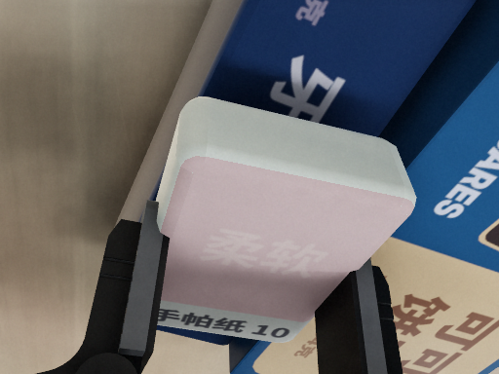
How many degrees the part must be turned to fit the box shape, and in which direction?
4.7° clockwise

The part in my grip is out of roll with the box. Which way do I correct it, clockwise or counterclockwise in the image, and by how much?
Clockwise, by 4.7°.

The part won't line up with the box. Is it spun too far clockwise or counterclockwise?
It's spun 4.7° too far counterclockwise.

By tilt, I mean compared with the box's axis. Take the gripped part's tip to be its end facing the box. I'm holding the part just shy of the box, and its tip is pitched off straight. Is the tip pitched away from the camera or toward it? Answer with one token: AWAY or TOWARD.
TOWARD
